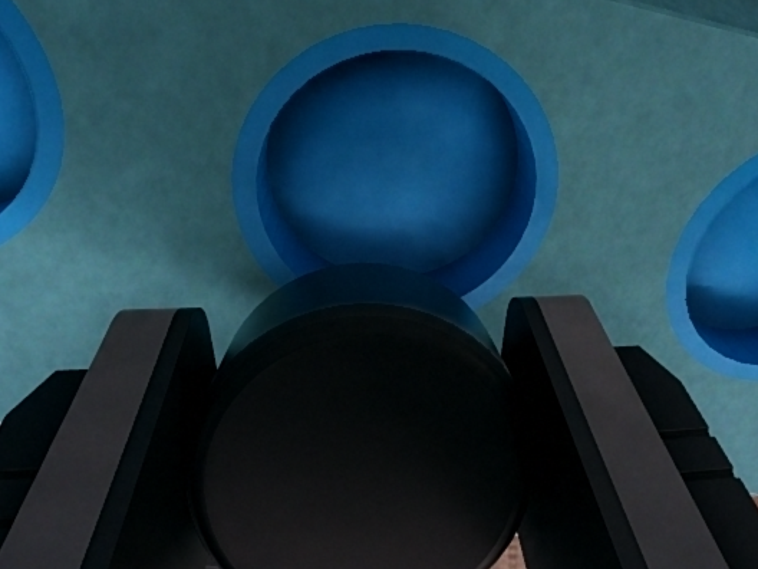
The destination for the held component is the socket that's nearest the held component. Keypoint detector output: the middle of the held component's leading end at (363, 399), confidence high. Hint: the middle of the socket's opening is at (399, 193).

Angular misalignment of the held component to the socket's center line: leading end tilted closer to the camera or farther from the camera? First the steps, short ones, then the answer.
If it were straight, the held component would be seen about 39° from end-on
It's seen about 25° from end-on
Its tail end leans 39 - 25 = 14° closer to the camera, so its leading end points farther from the camera
So: Farther
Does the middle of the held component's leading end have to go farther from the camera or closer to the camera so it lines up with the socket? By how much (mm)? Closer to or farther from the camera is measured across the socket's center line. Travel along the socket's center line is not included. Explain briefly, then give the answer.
Leading end at (363, 399), socket at (399, 193)
Gap along the axis ≈ 16.5 mm
Pushed straight in, it lands at (361, 318)
Its miss has a component of 120.5 px farther from the camera
Scale that way ≈ 7.08 px/mm
Offset = 120.5 / 7.08 = 17.0 mm
So: 17.0 mm closer
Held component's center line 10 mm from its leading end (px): (364, 445)
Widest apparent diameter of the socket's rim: 281 px
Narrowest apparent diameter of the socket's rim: 262 px
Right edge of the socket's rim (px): (536, 183)
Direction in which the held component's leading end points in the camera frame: [-0.11, -0.19, 0.97]
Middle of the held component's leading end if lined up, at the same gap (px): (410, 255)
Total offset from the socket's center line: 18.0 mm
